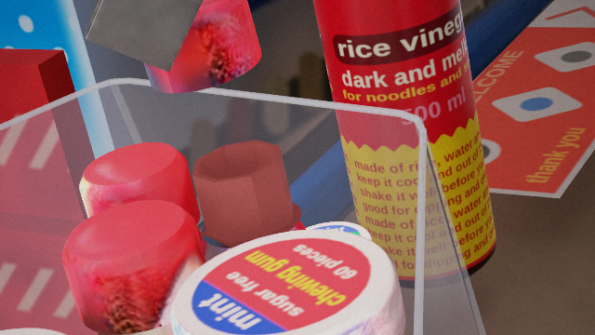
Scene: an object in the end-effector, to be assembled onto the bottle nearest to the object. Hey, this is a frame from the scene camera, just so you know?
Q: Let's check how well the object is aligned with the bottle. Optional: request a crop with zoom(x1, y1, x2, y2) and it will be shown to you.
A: zoom(140, 0, 360, 220)
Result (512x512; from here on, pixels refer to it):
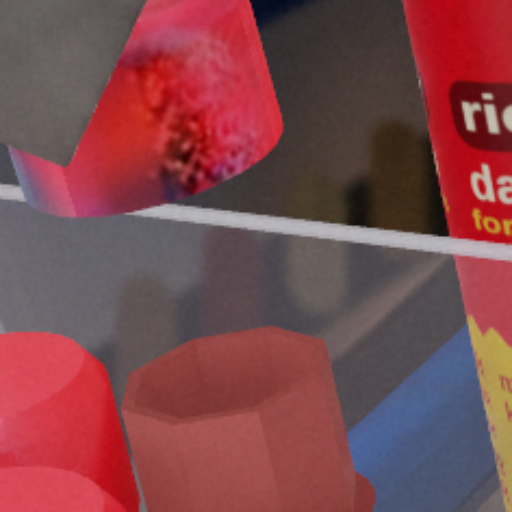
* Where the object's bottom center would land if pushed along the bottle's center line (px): [200, 352]
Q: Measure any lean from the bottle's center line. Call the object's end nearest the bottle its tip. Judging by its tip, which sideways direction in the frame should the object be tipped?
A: Left
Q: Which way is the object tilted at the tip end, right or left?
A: Right
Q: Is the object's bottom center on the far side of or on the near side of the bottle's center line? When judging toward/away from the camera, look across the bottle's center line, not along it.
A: Far side
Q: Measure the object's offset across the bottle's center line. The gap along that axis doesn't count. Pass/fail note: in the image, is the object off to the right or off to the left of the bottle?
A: Off to the left
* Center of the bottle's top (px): [223, 374]
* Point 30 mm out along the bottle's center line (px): [161, 117]
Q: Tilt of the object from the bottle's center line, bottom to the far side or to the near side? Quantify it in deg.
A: Far side, 1°
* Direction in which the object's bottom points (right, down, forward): [0.24, 0.87, 0.43]
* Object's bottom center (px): [153, 160]
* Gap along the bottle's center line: 23.0 mm
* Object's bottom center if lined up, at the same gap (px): [176, 179]
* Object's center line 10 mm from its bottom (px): [128, 75]
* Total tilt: 3°
